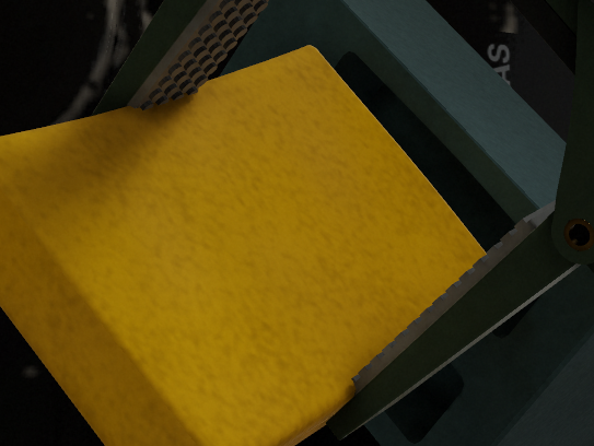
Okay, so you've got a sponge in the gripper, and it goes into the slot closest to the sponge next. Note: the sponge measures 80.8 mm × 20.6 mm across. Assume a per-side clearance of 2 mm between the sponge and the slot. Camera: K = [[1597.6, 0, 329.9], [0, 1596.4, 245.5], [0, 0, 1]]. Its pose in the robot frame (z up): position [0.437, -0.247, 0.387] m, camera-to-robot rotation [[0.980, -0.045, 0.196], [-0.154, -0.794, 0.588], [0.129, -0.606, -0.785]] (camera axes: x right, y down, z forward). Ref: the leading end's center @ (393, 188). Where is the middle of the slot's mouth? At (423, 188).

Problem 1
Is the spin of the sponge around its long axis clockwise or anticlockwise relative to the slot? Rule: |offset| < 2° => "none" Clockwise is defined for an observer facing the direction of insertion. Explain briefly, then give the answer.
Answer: Across its leading end, its midline runs from (293, 65) to (497, 314)
Matched to the slot, that would run from (279, 85) to (513, 296)
So it's rolled about 10° clockwise
=> Clockwise
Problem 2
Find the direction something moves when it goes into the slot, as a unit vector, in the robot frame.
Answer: [0.76, 0.39, -0.52]
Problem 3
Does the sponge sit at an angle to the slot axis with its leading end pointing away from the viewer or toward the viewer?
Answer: Away
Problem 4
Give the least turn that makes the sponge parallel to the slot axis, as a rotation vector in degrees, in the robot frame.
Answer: [-9, 4, -10]
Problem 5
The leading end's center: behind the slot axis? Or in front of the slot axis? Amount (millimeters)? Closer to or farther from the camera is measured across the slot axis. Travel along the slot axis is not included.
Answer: 0.0 mm
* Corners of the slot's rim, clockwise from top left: (350, 44), (561, 270), (501, 343), (301, 116)
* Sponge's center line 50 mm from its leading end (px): (275, 241)
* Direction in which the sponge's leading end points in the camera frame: [0.55, -0.27, 0.79]
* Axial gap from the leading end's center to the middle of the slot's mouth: 13.1 mm
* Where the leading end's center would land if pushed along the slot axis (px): (423, 188)
